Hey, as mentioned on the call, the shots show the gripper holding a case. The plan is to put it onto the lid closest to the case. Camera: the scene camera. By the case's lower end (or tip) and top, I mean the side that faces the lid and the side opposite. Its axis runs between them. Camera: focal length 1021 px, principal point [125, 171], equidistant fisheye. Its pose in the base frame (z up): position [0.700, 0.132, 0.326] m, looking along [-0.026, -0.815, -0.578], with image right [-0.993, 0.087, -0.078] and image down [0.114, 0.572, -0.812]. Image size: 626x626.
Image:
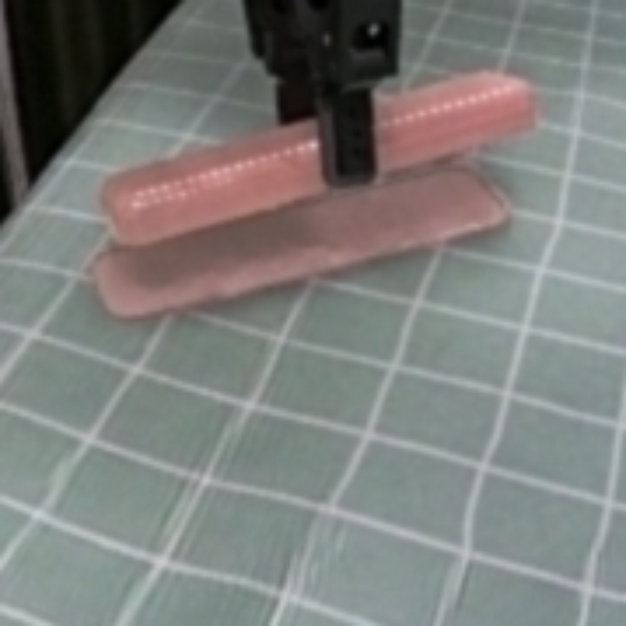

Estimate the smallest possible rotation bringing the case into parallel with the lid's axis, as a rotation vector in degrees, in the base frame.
[-21, -8, 0]
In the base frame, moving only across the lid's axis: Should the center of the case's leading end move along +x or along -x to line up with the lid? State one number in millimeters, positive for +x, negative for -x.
7.1
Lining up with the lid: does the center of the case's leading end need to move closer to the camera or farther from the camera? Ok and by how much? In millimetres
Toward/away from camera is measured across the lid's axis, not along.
Unclear from this view: somewhere between 2.0 mm closer and 9.0 mm farther. A closer look or another angle would help.
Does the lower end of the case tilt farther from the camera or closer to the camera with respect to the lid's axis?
closer
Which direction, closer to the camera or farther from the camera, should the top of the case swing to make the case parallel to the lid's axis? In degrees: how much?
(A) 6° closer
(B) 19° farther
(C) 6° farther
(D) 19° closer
D
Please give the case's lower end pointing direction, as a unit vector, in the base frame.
[-0.13, 0.36, -0.92]
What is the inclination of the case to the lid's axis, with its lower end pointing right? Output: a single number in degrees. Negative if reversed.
13
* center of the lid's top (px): [309, 231]
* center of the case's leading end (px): [331, 173]
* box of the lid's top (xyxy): [82, 155, 521, 321]
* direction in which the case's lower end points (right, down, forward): [0.23, 0.94, 0.24]
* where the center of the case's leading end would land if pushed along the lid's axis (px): [328, 236]
